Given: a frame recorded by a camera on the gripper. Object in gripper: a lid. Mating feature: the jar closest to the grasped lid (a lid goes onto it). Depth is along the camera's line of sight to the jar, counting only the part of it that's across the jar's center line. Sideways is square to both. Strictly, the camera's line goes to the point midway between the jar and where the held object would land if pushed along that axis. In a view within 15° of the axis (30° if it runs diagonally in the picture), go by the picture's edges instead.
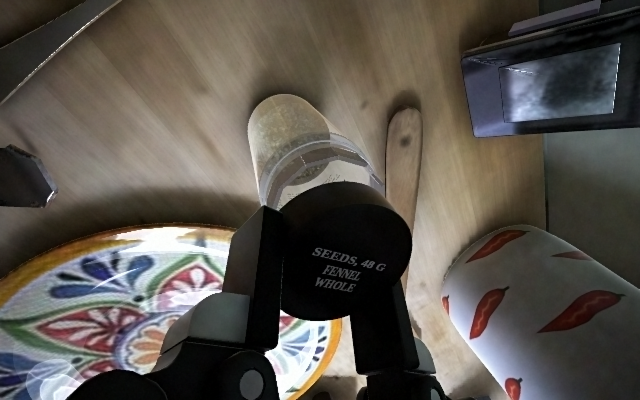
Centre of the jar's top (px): (331, 213)
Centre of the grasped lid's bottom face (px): (330, 242)
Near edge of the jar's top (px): (306, 164)
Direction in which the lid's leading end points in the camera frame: [-0.29, -0.51, 0.81]
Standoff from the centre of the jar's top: 5 mm
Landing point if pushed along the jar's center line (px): (326, 234)
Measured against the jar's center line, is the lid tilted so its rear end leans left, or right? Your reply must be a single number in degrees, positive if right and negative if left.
0.6
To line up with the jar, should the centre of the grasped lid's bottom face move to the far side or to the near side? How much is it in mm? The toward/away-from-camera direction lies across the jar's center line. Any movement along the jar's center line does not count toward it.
Near side, 7 mm
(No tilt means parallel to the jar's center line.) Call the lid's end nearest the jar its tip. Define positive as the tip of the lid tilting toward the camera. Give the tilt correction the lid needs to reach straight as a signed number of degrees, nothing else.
-3.0
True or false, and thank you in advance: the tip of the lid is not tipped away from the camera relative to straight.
True
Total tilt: 3.0°
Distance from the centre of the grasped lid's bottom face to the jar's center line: 9 mm
